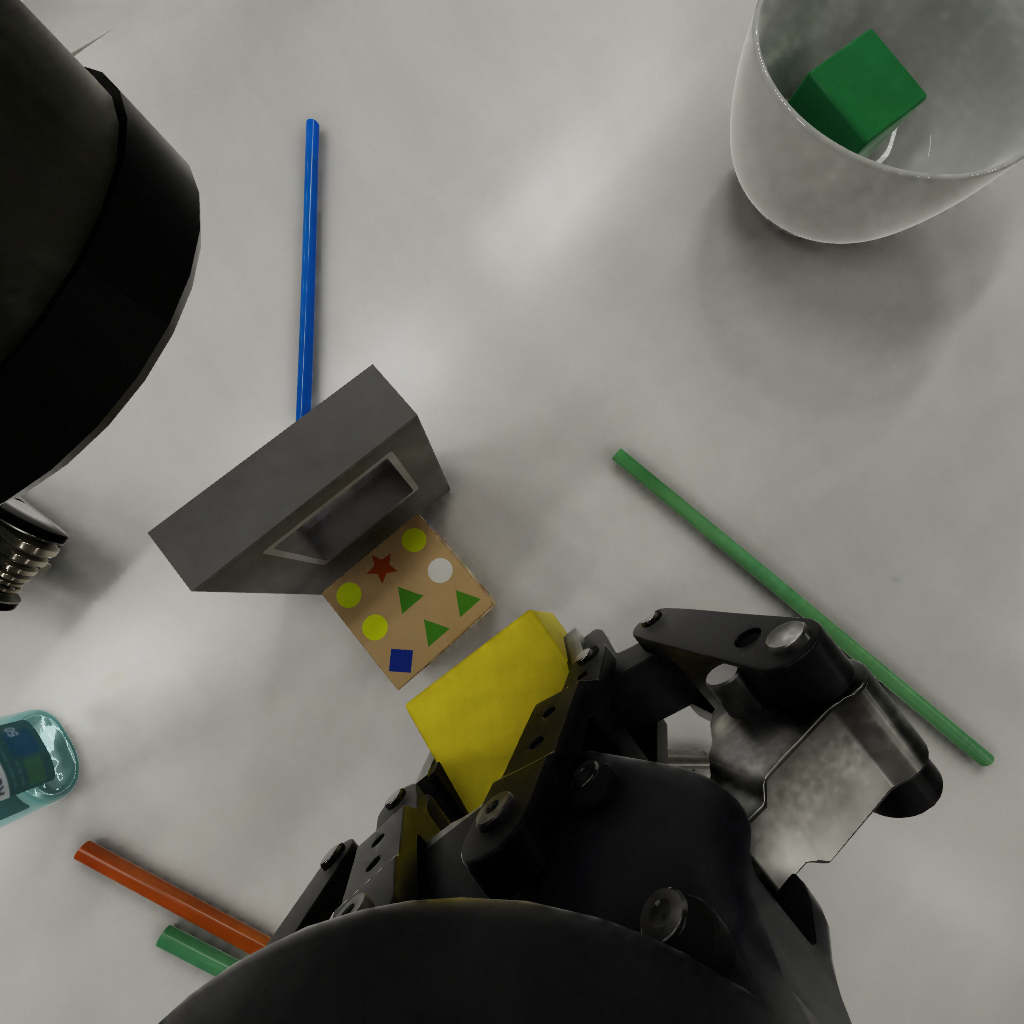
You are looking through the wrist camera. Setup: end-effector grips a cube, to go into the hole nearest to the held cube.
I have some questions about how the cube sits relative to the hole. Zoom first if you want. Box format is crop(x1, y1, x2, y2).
crop(60, 290, 600, 830)
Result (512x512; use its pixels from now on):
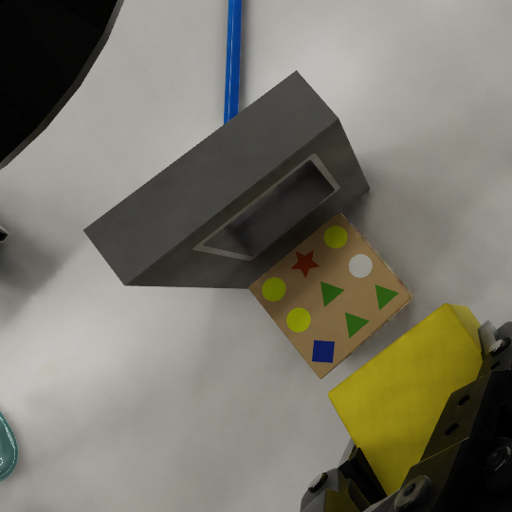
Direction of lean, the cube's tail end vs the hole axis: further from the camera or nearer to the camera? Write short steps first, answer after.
Leading end at (405, 343)
20 mm back along its center line: (436, 390)
If it were straight, that would be at (440, 385)
The difference has a component of 1.7 px nearer to the camera
At about 0.51 px/mm, that's 1.7 / 0.51 = 3.3 mm
Its tail end leans asin(3.3 / 20) = 9° that way, so its leading end points further from the camera
Final answer: Nearer
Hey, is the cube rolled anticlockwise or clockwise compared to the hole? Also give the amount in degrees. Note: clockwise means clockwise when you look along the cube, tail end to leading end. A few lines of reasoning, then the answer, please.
Across its leading end, its midline runs from (354, 382) to (457, 303)
Matched to the hole, that would run from (350, 383) to (458, 303)
So it's rolled about 9° anticlockwise
Final answer: Anticlockwise, 9 degrees
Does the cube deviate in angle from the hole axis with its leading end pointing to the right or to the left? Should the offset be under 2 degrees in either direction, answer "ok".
Right
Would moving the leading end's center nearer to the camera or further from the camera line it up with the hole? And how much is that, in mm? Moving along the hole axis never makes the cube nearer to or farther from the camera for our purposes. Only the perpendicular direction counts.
Further, 17.6 mm
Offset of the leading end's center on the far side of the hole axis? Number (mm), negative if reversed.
-17.6
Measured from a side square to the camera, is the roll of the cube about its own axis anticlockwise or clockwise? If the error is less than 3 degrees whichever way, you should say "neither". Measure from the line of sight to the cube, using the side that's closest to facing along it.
Anticlockwise
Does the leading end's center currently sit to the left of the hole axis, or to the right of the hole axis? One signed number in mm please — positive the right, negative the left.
5.9
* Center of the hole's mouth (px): (278, 213)
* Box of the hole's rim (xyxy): [201, 159, 335, 256]
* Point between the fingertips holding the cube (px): (442, 387)
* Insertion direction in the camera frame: [-0.66, -0.74, 0.12]
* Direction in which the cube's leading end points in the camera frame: [-0.57, -0.76, 0.31]
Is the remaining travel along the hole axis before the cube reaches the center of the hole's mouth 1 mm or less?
No
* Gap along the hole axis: 76.0 mm
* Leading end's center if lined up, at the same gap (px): (392, 351)
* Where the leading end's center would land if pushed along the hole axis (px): (281, 193)
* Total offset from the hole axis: 18.6 mm
